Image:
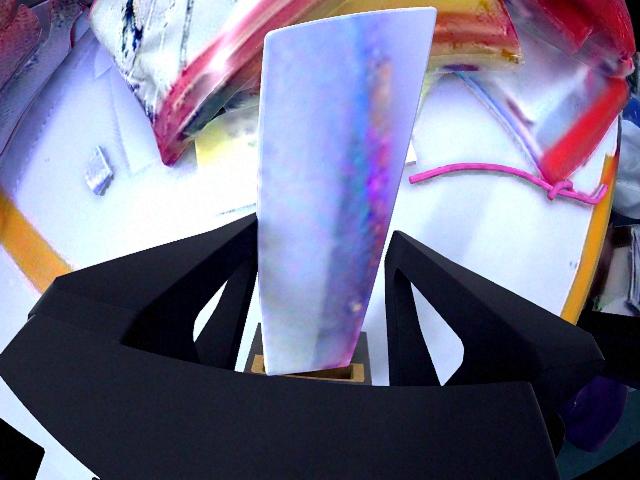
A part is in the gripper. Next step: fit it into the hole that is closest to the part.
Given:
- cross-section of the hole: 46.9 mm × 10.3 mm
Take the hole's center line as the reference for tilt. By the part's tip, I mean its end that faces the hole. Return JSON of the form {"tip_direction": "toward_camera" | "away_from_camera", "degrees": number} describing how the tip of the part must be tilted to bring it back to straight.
{"tip_direction": "toward_camera", "degrees": 5}
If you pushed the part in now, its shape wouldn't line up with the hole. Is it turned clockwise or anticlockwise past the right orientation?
It's turned anticlockwise past it.
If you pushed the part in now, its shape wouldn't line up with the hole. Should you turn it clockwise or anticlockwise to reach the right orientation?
Turn it clockwise.
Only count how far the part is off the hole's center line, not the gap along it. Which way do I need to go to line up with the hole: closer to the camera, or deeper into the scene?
Deeper into the scene.
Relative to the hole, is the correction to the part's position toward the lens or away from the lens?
Away from the lens
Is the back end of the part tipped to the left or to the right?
right
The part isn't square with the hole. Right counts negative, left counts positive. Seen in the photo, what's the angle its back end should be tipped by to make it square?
4°
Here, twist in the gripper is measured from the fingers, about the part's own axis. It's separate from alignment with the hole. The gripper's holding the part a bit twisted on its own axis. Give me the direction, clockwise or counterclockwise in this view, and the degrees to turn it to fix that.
Clockwise, 16°
